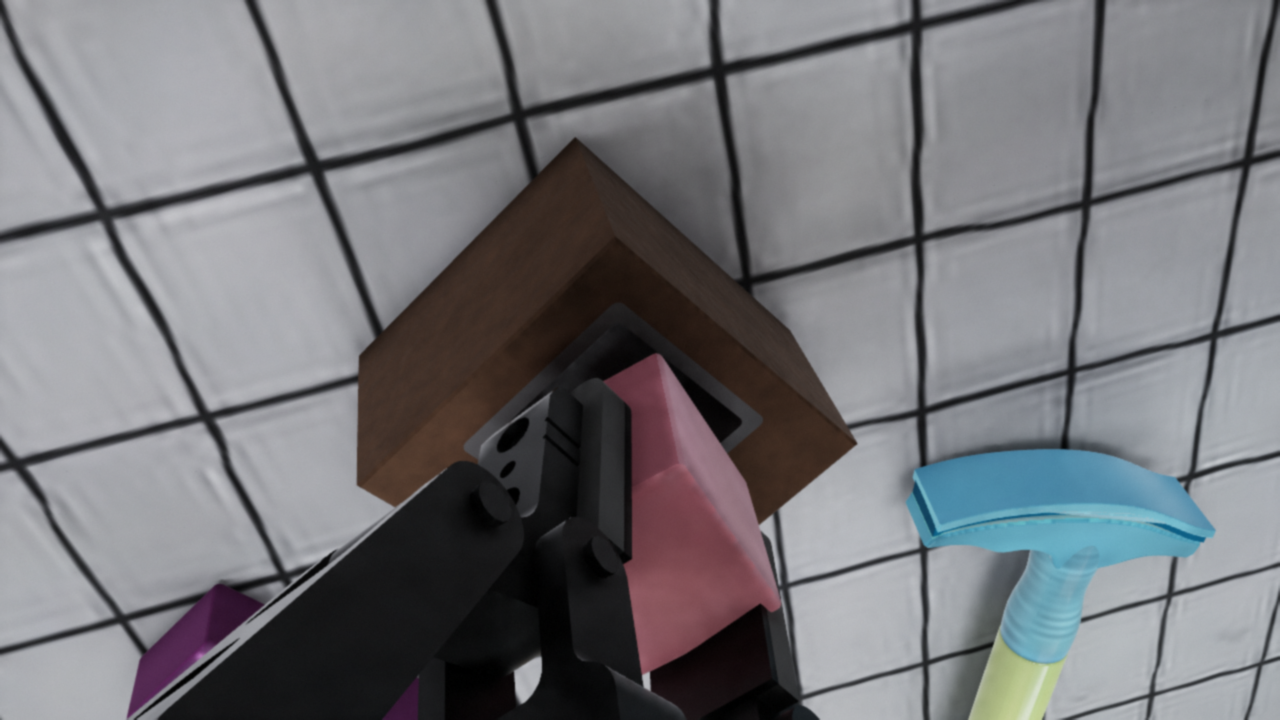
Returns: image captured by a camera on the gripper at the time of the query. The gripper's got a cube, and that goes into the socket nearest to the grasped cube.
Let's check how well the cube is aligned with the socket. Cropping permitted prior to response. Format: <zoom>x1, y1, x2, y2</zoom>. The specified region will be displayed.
<zoom>310, 230, 790, 710</zoom>
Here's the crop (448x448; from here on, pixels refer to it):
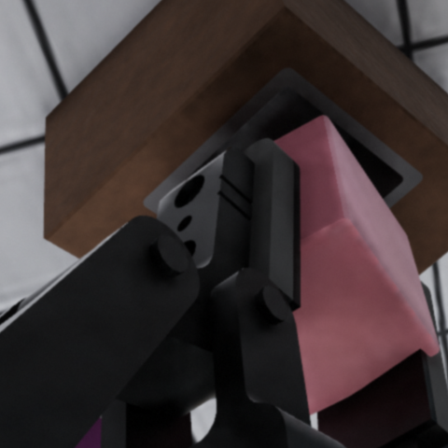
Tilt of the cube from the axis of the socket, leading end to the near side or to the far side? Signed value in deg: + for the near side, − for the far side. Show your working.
Leading end at (294,215)
30 mm back along its center line: (308,321)
If it were straight, that would be at (329,329)
The difference has a component of 12.5 px to the near side
At about 4.3 px/mm, that's 12.5 / 4.3 = 2.9 mm
Its back end leans asin(2.9 / 30) = 6° that way, so its leading end points to the far side
Answer: -6
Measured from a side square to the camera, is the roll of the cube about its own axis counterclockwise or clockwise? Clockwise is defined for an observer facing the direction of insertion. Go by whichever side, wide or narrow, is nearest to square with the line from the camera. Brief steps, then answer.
Across its leading end, its midline runs from (222,253) to (368,176)
Square to the camera, that would run from (209,227) to (378,203)
So it's rolled about 24° counterclockwise
Answer: counterclockwise
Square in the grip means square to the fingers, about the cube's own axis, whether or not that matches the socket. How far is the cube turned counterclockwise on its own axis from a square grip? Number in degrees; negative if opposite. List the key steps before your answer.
Across its leading end, its midline runs from (222,253) to (368,176)
Square in the fingers, that would run from (231,263) to (360,165)
So it's rolled about 10° clockwise
Answer: -10
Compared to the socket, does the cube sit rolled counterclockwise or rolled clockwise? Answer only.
clockwise
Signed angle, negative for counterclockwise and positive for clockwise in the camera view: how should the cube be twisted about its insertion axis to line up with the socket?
-14°
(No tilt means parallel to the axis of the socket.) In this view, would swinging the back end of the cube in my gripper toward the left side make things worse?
Yes
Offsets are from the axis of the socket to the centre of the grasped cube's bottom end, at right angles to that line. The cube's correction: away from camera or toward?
Toward the camera.
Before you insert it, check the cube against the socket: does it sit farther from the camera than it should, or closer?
Farther
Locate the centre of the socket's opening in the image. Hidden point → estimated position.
(286,190)
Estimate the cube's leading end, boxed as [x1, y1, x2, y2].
[173, 110, 408, 309]
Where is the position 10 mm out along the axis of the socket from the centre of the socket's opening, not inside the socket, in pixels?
(296,223)
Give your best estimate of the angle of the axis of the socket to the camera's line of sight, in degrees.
39
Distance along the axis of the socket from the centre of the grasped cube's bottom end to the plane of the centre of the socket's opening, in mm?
5.0 mm
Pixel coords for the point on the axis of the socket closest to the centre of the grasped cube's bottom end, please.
(291,206)
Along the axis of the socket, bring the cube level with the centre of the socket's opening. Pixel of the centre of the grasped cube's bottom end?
(289,199)
